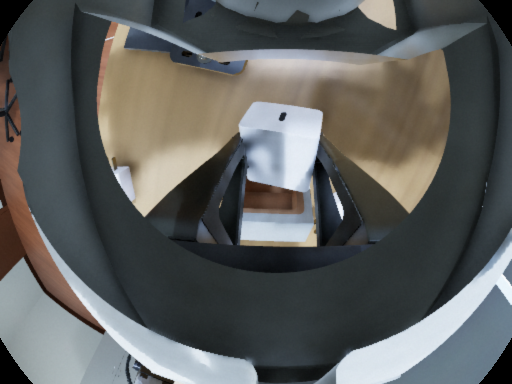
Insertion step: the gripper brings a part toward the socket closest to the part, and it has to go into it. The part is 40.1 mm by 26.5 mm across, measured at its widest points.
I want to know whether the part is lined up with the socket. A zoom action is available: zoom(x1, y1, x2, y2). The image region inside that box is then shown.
zoom(230, 100, 380, 250)
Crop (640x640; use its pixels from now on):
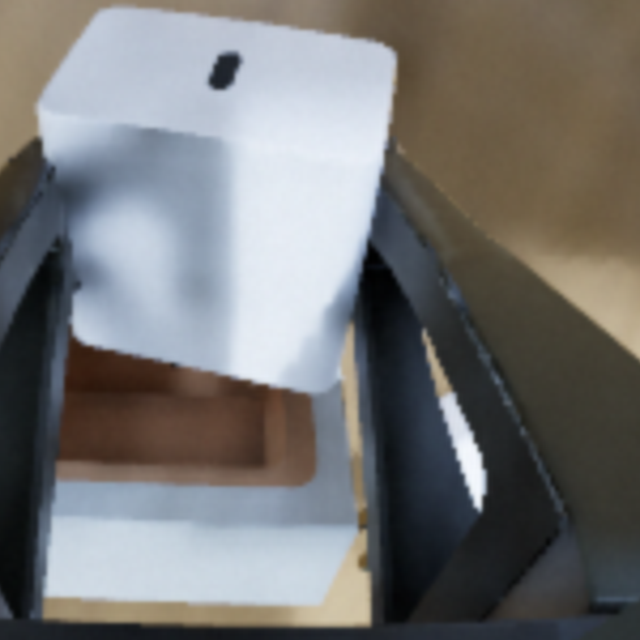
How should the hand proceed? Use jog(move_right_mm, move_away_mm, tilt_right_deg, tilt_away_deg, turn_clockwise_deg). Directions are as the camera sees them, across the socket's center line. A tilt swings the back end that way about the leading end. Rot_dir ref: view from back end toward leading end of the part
jog(-9.6, -3.5, 3, 0, -15)
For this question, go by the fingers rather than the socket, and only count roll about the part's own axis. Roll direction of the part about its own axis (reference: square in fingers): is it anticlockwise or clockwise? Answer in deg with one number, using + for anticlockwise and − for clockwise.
-15
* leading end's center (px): (216, 367)
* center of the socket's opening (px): (157, 391)
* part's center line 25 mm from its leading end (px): (220, 264)
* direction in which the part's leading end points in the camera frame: [0.07, 0.58, 0.81]
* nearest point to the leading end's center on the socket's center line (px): (157, 379)
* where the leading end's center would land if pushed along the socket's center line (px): (214, 379)
